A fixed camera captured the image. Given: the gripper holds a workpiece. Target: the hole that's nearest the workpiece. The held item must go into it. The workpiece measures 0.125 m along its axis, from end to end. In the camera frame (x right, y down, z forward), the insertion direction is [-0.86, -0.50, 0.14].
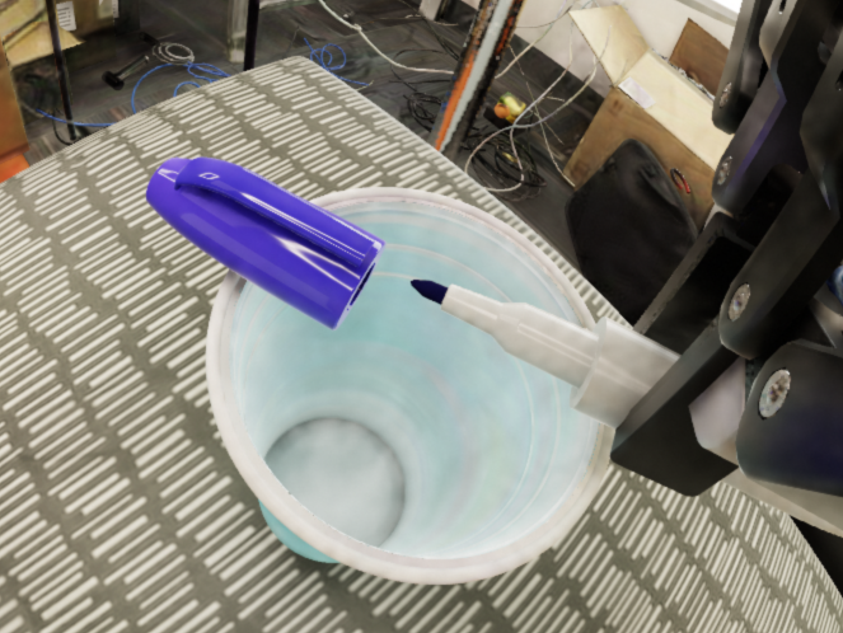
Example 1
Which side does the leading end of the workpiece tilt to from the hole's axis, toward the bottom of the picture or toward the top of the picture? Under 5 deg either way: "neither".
Down

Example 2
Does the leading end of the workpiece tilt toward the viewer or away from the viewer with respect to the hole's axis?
Away

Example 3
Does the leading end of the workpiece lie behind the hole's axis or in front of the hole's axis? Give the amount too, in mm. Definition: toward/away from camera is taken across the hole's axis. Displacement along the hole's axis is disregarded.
Can't tell exactly from this view: somewhere between 6 mm in front and 7 mm behind. A closer look or another angle would help.

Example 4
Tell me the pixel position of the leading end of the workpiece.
[410, 281]

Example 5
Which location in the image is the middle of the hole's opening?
[360, 285]

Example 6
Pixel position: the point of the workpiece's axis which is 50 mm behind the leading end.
[637, 384]

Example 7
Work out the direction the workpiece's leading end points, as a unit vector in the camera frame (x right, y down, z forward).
[-0.87, -0.40, 0.29]

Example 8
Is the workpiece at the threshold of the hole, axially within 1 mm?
No

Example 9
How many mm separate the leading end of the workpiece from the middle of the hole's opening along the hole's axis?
8 mm

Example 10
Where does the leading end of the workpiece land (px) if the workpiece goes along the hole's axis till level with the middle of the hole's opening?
[373, 260]

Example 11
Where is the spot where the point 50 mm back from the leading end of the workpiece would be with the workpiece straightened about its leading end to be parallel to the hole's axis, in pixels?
[614, 405]

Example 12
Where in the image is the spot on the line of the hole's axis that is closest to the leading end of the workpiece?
[397, 305]
